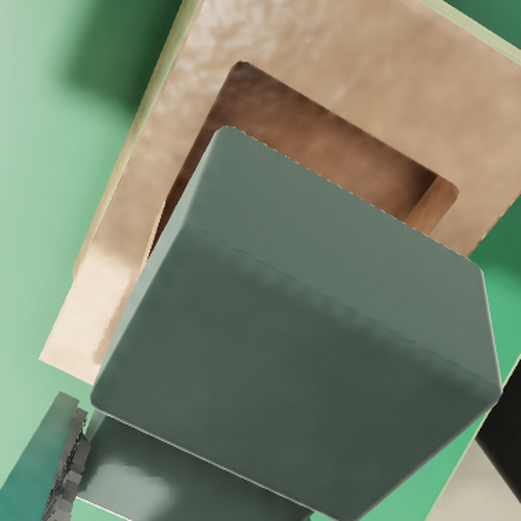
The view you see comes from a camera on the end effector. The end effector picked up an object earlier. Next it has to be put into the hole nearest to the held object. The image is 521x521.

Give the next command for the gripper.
Swing the object's rear end 7 degrees towards the camera, pivoting on its leading end. Then guide it straight in.
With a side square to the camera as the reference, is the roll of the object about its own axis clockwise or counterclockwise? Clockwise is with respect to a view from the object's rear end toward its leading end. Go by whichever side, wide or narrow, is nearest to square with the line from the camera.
Clockwise
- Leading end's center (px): (258, 333)
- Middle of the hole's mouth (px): (265, 265)
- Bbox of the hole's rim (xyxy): [120, 66, 446, 405]
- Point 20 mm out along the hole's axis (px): (258, 313)
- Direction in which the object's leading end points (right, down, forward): [0.18, -0.69, 0.71]
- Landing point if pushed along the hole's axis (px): (267, 263)
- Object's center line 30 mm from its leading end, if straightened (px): (243, 440)
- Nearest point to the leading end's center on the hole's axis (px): (255, 335)
